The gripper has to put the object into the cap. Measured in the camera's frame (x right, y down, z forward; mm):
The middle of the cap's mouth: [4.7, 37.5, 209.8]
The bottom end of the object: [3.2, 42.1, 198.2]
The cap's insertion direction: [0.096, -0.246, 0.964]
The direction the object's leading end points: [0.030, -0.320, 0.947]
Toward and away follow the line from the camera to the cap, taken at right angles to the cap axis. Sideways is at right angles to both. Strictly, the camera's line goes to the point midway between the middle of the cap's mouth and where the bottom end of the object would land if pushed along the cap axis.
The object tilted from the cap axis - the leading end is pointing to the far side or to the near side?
near side
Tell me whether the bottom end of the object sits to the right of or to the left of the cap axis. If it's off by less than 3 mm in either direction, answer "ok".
ok
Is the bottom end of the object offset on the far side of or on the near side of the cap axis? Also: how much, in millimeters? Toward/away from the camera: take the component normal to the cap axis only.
far side, 1.6 mm
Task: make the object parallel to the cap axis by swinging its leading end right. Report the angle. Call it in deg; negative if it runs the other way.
4
